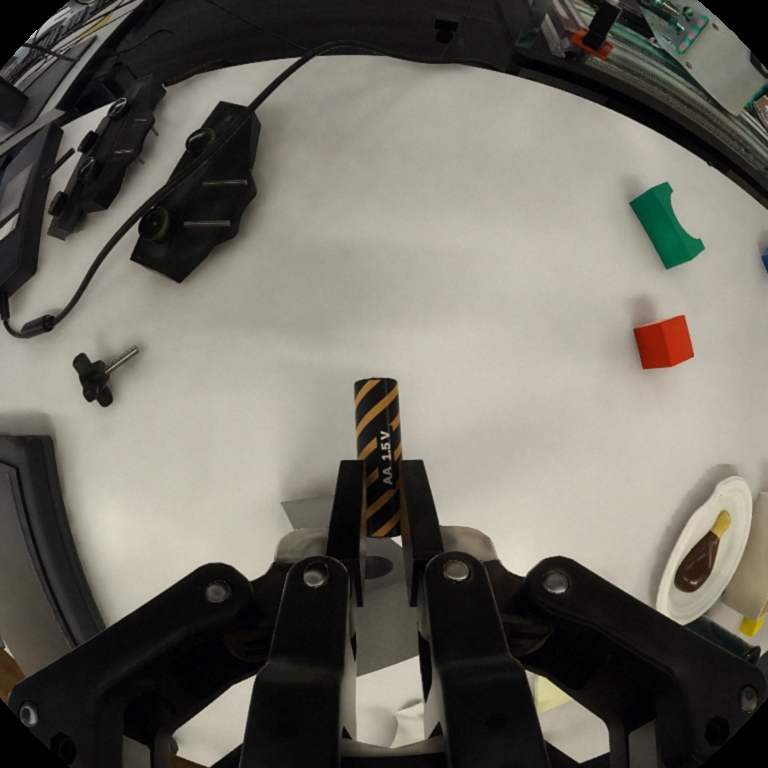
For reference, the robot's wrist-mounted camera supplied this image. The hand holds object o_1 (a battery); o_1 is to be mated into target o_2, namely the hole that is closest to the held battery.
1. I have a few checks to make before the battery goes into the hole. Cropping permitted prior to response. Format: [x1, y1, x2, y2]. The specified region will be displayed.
[260, 360, 500, 600]
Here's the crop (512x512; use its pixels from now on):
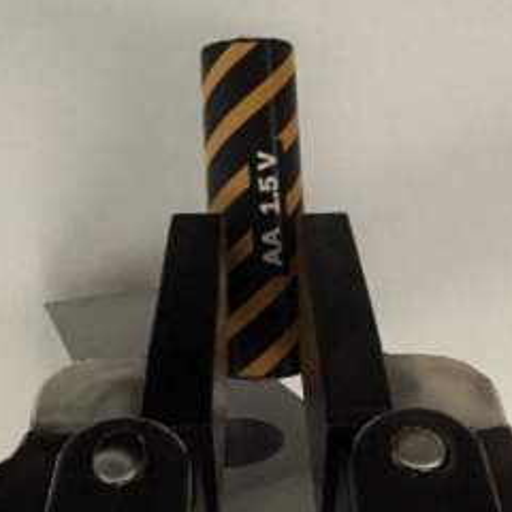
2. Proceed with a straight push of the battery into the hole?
No. Tilt the battery's rear end 11 deg toward the viewer, pivoting on its leading end. Move the battery 5.7 mm to the left and 2.5 mm away from the viewer. Then slide it straight in.
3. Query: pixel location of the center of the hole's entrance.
(232, 441)
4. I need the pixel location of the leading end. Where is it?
(264, 370)
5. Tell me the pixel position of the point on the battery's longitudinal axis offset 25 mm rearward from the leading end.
(255, 204)
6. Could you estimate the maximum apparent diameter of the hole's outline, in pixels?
103
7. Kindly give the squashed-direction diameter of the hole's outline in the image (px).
49
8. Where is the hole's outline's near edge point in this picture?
(233, 467)
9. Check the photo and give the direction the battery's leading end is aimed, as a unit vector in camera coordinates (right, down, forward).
[0.06, 0.98, -0.19]
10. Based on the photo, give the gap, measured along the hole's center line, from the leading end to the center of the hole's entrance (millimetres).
13.5
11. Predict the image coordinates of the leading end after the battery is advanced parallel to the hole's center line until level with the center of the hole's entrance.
(270, 446)
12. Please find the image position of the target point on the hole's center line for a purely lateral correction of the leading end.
(226, 366)
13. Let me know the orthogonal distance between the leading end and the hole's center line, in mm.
6.2
